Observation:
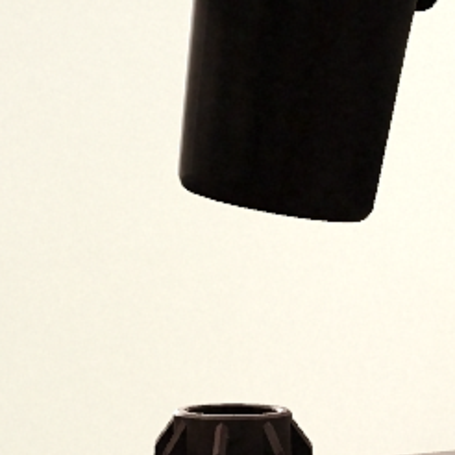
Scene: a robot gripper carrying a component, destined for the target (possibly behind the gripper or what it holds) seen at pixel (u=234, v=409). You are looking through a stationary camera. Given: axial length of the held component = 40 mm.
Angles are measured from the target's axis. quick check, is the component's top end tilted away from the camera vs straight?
no

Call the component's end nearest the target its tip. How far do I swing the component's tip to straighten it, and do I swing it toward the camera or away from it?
9°, toward the camera

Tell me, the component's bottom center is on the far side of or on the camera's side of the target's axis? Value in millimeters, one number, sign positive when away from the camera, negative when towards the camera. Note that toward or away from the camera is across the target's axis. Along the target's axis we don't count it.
-6

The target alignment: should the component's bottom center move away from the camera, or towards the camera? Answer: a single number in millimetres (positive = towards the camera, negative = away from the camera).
-6
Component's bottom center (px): [275, 203]
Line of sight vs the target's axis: 83°
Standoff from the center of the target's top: 25 mm
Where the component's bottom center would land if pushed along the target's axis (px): [276, 415]
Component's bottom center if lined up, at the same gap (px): [232, 204]
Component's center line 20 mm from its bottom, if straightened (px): [273, 24]
